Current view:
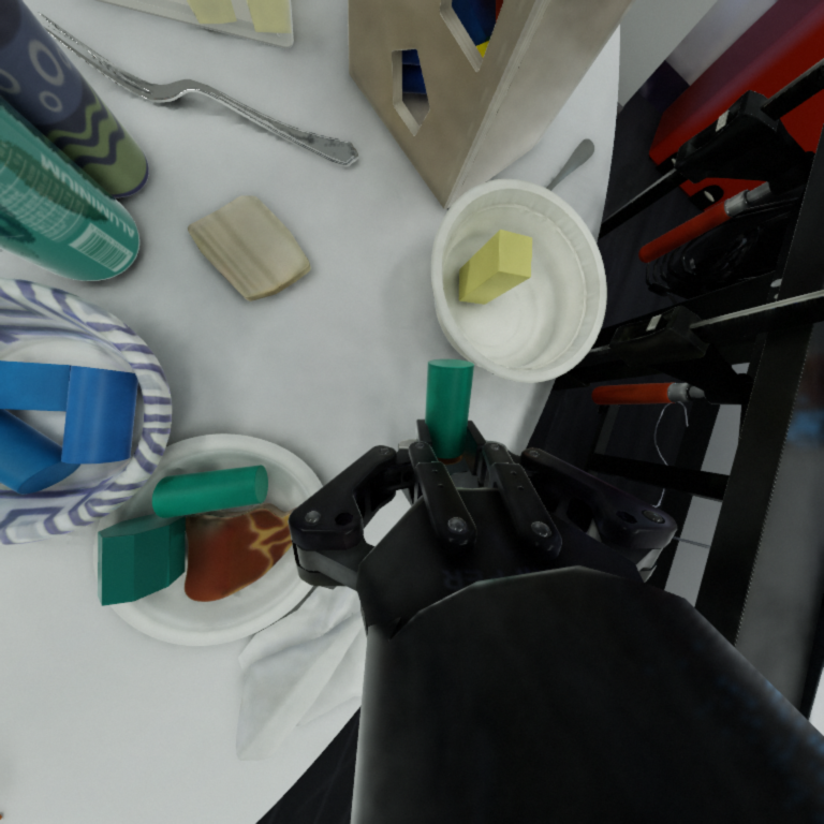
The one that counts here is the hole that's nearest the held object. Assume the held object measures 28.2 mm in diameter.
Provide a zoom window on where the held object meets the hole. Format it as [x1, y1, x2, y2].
[380, 340, 530, 490]
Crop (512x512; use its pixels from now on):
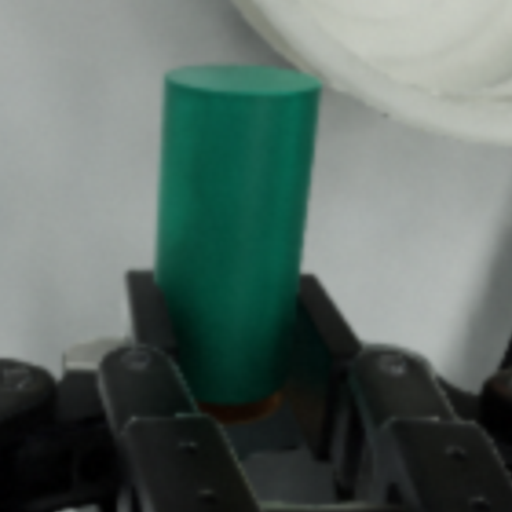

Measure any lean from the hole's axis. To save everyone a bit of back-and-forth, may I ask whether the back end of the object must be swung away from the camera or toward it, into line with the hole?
Away

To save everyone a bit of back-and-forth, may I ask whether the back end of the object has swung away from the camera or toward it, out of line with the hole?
Toward

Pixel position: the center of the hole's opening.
(207, 389)

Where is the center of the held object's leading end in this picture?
(218, 367)

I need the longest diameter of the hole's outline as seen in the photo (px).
141 px

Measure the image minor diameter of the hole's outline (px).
61 px

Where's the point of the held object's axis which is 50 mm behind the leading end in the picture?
(237, 129)

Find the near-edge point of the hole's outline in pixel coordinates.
(204, 422)

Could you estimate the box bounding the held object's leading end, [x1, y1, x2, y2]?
[149, 335, 288, 405]

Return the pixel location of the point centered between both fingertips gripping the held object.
(214, 309)

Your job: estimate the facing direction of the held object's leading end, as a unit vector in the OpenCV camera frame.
[-0.02, 0.93, 0.37]

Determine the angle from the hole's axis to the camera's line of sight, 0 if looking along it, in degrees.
65°

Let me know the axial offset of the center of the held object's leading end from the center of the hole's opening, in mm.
5.1 mm

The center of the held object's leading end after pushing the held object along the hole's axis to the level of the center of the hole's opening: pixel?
(216, 390)
